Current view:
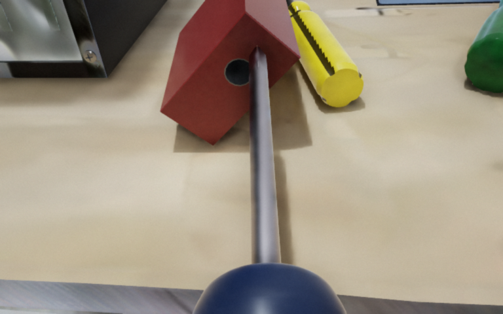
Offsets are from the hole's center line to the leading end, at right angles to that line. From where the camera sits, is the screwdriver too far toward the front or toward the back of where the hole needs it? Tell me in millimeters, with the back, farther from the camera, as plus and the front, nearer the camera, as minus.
-7.8 mm

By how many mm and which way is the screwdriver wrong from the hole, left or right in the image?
5.2 mm right

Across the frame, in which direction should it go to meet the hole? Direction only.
left

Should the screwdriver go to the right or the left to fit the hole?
It should go to the left.

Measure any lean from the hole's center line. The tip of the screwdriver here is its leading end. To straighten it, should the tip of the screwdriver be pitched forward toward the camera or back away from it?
The tip should be pitched back away from the camera.

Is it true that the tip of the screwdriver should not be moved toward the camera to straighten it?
Yes
